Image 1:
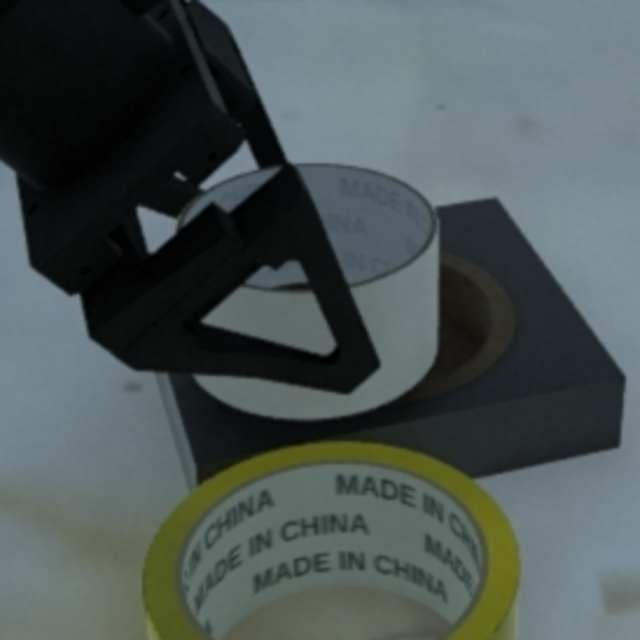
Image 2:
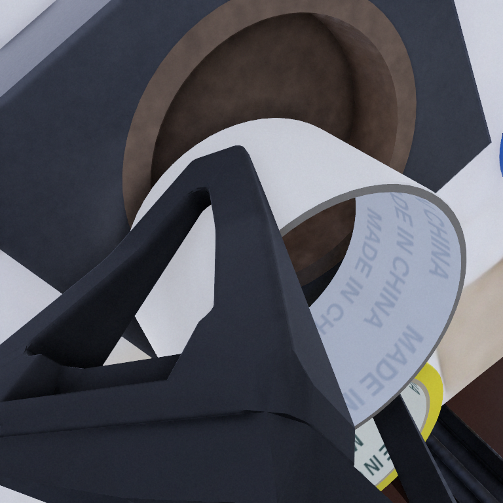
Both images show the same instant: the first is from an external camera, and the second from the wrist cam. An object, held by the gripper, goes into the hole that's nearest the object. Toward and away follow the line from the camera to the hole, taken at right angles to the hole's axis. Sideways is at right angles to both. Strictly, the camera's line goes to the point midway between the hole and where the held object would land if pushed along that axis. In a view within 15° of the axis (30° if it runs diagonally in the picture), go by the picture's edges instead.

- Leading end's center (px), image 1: [313, 344]
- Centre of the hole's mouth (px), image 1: [371, 316]
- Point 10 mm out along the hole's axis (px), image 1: [370, 292]
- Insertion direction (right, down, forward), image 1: [-0.03, 0.85, 0.53]
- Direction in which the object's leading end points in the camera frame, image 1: [-0.03, 0.85, 0.52]
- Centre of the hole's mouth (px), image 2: [285, 164]
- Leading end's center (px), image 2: [253, 248]
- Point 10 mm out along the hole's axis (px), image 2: [304, 177]
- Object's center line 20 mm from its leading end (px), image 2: [287, 282]
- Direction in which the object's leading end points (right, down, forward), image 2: [-0.47, -0.48, 0.74]
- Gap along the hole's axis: 3.0 mm
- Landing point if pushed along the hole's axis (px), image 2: [248, 243]
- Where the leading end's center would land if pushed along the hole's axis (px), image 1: [313, 351]

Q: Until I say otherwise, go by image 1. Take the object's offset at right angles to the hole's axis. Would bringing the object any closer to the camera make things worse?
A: Yes

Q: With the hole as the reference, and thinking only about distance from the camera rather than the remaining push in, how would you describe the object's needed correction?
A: Further from the camera

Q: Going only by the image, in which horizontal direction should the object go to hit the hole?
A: Rightward

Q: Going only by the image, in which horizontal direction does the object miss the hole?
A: Leftward

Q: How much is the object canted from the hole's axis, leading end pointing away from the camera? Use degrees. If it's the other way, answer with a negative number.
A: -0.9

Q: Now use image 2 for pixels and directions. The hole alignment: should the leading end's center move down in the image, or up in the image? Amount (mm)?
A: 25.1 mm up

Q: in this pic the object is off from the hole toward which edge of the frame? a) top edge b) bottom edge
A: b
